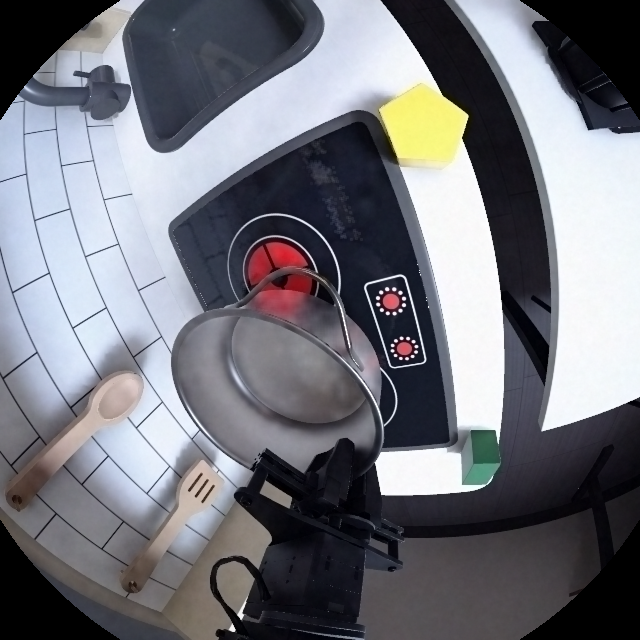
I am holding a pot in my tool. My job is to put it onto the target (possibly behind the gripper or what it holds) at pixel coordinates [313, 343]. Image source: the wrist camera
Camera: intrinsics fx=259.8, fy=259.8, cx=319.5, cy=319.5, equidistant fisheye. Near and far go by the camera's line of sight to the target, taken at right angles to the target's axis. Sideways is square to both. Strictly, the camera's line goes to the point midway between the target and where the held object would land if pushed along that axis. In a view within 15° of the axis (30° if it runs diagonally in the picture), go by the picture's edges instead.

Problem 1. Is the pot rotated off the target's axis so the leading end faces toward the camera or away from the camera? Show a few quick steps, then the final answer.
Leading end at (296, 367)
50 mm back along its center line: (262, 419)
If it were straight, that would be at (260, 422)
The difference has a component of 3.9 px toward the camera
At about 0.95 px/mm, that's 3.9 / 0.95 = 4.1 mm
Its tail end leans asin(4.1 / 50) = 5° that way, so its leading end points away from the camera
So: away
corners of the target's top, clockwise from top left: (171, 230), (363, 118), (450, 442), (290, 446)
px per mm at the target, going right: 1.3
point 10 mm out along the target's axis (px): (308, 350)
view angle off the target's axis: 39°
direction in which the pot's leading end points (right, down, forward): [0.28, -0.40, 0.87]
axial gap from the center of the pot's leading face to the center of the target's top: 33.7 mm
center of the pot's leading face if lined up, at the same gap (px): (295, 369)
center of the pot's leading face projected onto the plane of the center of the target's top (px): (314, 340)
